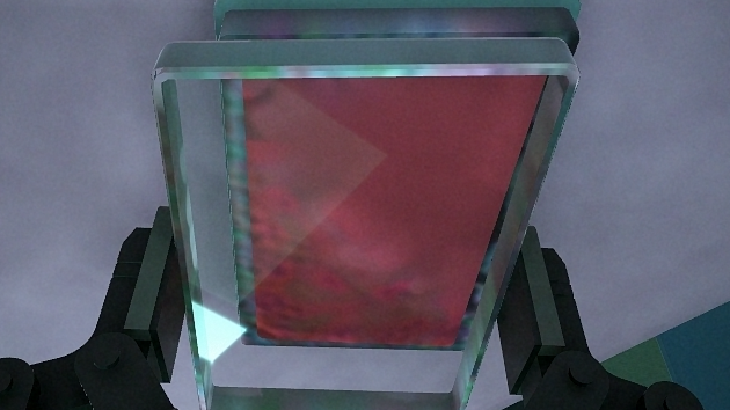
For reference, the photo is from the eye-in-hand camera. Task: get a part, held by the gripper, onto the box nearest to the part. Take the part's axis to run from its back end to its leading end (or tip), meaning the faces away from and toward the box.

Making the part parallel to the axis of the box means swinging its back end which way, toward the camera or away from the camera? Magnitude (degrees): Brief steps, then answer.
If it were straight, the part would be seen about 51° from end-on
It's seen about 47° from end-on
Its back end leans 51 - 47 = 4° toward the camera, so its leading end points away from the camera
Answer: 4 degrees away
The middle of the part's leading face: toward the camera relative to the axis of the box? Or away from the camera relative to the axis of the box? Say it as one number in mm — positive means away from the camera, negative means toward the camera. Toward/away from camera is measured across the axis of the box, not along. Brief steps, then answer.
Leading end at [344, 257], box at [371, 228]
Gap along the axis ≈ 10.7 mm
Pushed straight on, it lands at [344, 225]
Its miss has a component of 3.3 px toward the camera
Scale that way ≈ 2.49 px/mm
Offset = 3.3 / 2.49 = 1.3 mm
Answer: -1.3
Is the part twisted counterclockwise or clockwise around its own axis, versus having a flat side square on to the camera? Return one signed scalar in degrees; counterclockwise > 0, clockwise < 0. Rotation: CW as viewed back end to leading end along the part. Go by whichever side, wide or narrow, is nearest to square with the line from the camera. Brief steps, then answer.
Across its leading end, its midline runs from [185, 250] to [499, 263]
Square to the camera, that would run from [186, 256] to [501, 257]
So it's rolled about 3° clockwise
Answer: -3
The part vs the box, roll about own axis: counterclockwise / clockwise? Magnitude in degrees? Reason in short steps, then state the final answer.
Across its leading end, its midline runs from [185, 250] to [499, 263]
Matched to the box, that would run from [185, 250] to [499, 263]
So it's rolled about 0°
Answer: 0 degrees
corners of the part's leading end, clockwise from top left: [148, 12], [571, 40], [456, 396], [206, 390]
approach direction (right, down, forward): [-0.02, -0.73, 0.69]
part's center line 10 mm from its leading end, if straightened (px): [344, 288]
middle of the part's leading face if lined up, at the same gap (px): [372, 259]
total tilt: 4 degrees
